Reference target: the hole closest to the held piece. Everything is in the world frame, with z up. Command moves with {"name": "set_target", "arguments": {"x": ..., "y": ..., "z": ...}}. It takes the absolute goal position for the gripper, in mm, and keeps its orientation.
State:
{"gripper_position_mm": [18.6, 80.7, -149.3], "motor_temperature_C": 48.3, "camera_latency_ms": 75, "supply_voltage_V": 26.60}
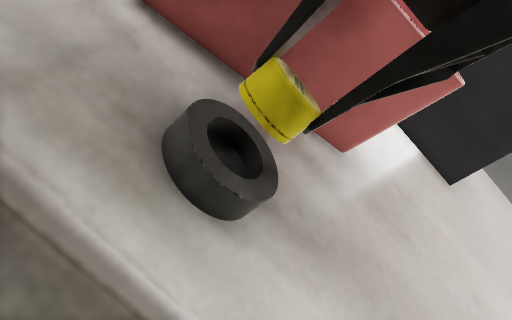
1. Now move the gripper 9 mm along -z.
{"name": "set_target", "arguments": {"x": 18.6, "y": 80.7, "z": -158.3}}
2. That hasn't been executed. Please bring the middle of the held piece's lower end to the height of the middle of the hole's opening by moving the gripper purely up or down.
{"name": "set_target", "arguments": {"x": 18.6, "y": 80.7, "z": -173.8}}
